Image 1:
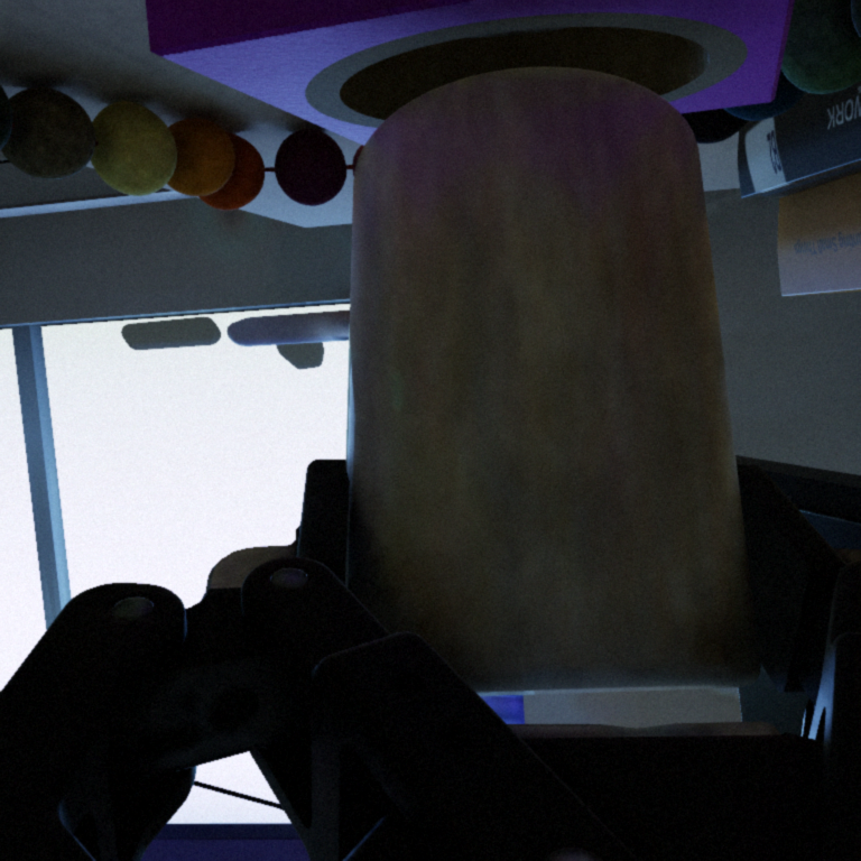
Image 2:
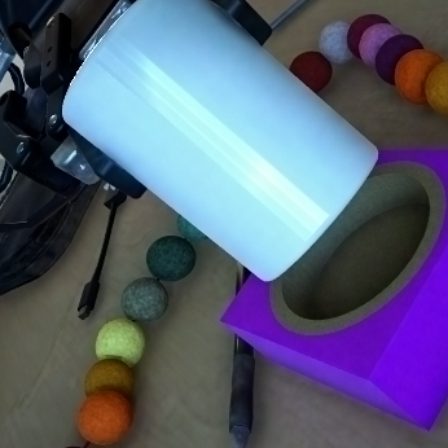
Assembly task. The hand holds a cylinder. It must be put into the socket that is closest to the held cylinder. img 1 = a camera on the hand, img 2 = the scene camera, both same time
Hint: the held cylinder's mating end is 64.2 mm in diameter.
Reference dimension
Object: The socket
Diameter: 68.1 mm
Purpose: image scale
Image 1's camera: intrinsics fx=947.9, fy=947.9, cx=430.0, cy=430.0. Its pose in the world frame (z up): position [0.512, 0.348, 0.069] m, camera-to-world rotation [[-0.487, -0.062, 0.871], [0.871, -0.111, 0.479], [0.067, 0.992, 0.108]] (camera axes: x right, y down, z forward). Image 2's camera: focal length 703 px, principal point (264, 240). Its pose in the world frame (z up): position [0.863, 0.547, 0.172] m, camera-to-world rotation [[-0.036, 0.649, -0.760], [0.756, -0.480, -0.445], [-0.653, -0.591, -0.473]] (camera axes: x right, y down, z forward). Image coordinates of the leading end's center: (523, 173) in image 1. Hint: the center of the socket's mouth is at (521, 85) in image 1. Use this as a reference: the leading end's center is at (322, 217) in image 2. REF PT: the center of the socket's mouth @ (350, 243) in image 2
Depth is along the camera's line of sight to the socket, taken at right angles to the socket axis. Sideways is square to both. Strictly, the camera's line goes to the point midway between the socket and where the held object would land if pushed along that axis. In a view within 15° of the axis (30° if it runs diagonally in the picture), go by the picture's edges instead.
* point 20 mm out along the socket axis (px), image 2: (318, 210)
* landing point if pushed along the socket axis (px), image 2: (348, 243)
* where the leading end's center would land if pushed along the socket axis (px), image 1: (518, 84)
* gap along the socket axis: 16 mm
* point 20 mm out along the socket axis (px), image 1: (527, 194)
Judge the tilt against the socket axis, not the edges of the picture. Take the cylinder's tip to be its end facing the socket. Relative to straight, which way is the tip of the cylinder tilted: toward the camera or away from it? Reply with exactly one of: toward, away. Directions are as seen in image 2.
toward
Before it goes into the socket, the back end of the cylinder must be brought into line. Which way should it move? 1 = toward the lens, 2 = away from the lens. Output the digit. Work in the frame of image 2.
1
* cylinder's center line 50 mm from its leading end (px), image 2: (217, 128)
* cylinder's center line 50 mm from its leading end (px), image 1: (537, 427)
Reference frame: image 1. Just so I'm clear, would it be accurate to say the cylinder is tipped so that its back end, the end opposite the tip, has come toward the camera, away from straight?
Yes
